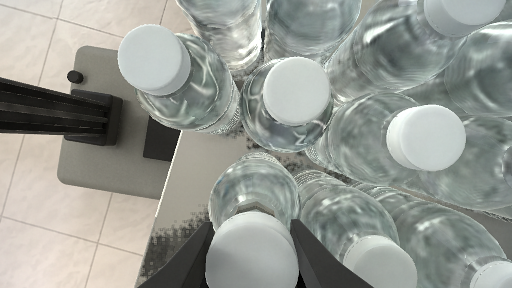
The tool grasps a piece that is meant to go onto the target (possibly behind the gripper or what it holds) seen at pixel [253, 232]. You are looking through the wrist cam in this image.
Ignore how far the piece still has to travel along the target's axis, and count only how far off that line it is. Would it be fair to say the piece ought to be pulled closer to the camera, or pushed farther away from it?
pushed
